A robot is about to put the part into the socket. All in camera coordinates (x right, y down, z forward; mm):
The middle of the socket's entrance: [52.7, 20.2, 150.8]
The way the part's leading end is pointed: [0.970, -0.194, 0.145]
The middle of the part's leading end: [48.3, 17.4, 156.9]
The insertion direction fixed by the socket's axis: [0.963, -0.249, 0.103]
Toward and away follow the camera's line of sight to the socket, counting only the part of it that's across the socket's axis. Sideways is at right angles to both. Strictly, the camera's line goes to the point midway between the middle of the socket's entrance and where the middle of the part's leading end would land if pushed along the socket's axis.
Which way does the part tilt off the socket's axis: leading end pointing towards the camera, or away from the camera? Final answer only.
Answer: away
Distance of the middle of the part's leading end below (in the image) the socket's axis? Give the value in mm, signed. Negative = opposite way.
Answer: -5.1
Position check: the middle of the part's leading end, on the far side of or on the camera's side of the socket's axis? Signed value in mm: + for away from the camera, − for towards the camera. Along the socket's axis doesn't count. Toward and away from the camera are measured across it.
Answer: +5.5
